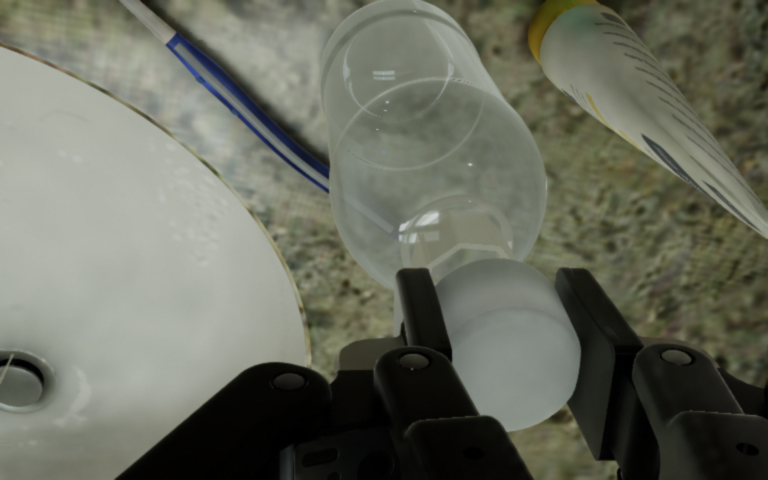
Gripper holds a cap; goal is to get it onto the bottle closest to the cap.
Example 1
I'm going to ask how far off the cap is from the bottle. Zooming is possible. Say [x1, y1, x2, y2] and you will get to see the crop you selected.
[310, 130, 640, 460]
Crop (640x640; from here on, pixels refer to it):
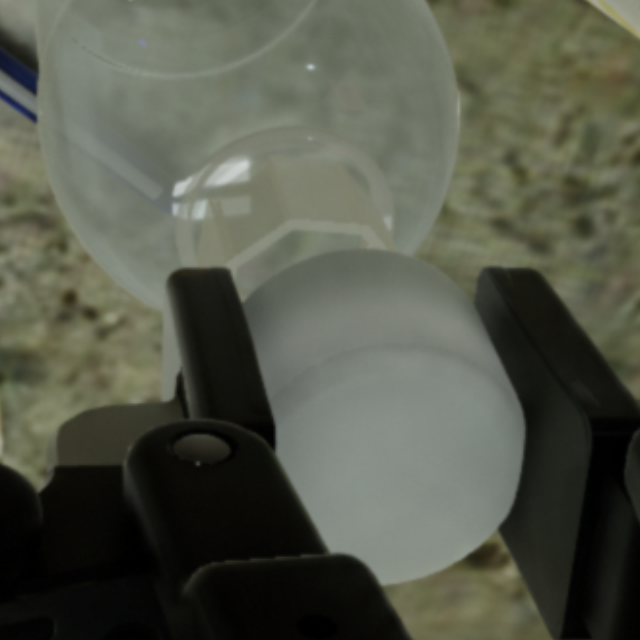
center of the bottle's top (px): [311, 303]
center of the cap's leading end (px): [350, 370]
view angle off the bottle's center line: 34 degrees
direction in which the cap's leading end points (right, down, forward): [-0.06, -0.43, 0.90]
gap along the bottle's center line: 21 mm
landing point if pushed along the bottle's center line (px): [315, 268]
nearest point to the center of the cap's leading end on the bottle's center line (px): [345, 407]
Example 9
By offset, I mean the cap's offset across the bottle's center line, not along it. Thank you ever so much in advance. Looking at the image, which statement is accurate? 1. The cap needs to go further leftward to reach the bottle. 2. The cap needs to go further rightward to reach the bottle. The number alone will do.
1
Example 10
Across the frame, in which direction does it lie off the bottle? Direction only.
right
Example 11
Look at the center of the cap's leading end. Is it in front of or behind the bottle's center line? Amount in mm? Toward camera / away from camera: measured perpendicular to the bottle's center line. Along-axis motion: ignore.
in front, 4 mm
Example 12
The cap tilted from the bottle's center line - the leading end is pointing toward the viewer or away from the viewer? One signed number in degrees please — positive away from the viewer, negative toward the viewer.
4
